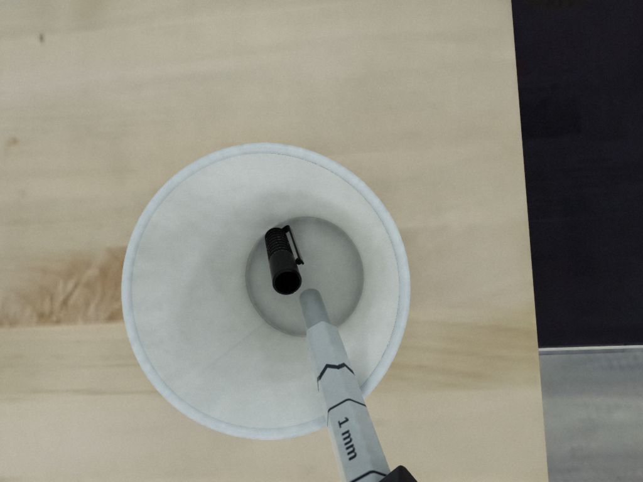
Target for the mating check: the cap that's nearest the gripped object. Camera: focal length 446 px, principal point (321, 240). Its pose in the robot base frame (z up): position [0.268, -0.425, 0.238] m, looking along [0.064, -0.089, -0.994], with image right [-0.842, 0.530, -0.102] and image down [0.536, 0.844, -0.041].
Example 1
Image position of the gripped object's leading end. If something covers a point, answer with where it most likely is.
(310, 298)
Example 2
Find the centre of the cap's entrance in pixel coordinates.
(287, 282)
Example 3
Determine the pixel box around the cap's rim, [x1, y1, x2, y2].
[274, 271, 299, 293]
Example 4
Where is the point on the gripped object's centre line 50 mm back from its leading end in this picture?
(335, 380)
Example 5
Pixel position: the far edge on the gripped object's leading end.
(312, 308)
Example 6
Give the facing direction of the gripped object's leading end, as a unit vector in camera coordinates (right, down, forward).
[-0.17, -0.35, 0.92]
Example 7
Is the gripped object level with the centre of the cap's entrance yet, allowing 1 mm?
no
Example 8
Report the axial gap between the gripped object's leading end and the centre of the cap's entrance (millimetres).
13.4 mm
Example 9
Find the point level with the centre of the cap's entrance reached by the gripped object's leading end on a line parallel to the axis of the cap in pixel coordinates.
(304, 281)
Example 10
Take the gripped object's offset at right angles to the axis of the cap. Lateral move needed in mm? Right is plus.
-7.0 mm
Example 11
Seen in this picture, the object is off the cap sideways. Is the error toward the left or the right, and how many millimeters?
Toward the right, 7.0 mm
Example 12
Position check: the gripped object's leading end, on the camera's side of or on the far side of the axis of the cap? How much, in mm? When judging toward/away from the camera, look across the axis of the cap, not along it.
far side, 2.1 mm
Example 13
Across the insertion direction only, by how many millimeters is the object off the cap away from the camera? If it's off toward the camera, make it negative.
+2.1 mm
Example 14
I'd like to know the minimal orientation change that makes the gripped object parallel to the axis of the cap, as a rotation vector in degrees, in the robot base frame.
[-4, 1, 0]
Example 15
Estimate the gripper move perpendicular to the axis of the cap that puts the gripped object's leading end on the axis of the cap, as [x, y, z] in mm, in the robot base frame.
[6.0, -3.5, 2.2]
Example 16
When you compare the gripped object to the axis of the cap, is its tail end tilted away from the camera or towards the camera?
towards
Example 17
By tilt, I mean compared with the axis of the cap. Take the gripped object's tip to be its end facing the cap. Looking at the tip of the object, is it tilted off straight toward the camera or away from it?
Away
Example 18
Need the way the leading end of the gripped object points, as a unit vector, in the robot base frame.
[0.01, -0.47, -0.88]
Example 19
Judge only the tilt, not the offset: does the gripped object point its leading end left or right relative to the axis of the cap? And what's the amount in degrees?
right, 1 degree
